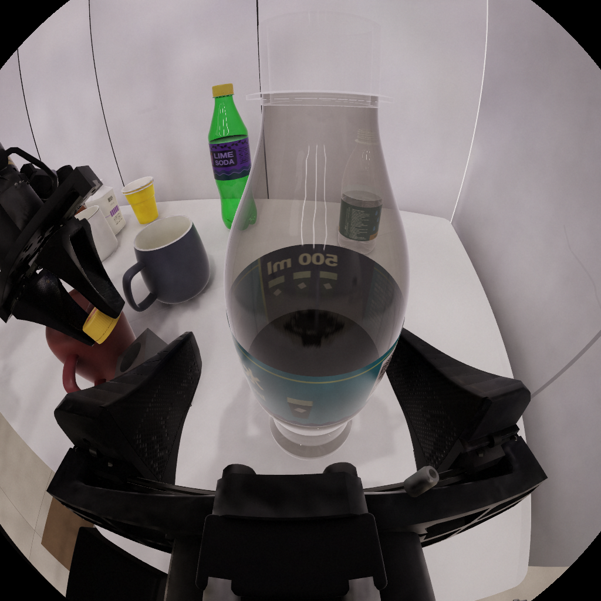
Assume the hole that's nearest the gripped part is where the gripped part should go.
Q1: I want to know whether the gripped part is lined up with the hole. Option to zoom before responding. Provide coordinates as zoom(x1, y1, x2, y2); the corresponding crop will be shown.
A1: zoom(40, 300, 170, 430)
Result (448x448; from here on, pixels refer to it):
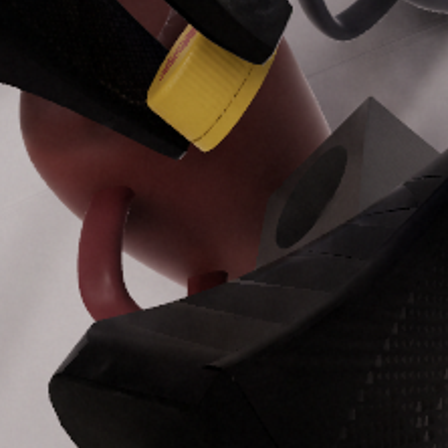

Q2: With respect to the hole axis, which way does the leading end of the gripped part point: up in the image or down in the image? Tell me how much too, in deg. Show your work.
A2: Leading end at (238, 94)
10 mm back along its center line: (205, 68)
If it were straight, that would be at (206, 66)
The difference has a component of 1.6 px down in the image
At about 4.34 px/mm, that's 1.6 / 4.34 = 0.4 mm
Its back end leans asin(0.4 / 10) = 2° that way, so its leading end points up in the image
So: Up, 2 degrees

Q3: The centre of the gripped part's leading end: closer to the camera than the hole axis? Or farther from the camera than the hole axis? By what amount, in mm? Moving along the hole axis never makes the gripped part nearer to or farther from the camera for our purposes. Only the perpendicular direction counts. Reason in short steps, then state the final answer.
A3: Leading end at (238, 94), hole at (310, 196)
Gap along the axis ≈ 35.2 mm
Pushed straight in, it lands at (348, 184)
Its miss has a component of 25.8 px closer to the camera
Scale that way ≈ 1.27 px/mm
Offset = 25.8 / 1.27 = 20.3 mm
So: Closer, 20.3 mm

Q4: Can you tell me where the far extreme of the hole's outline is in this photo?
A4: (296, 184)

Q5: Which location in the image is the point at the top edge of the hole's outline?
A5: (343, 146)

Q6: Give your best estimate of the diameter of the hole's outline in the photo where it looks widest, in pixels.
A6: 120 px

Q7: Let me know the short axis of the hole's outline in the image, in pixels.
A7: 38 px

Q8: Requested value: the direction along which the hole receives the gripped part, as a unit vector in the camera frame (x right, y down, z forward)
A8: [0.47, 0.65, 0.60]

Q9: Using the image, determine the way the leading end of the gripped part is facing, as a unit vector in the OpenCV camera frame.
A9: [0.47, 0.62, 0.63]

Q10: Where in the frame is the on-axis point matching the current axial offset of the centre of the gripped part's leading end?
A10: (207, 112)
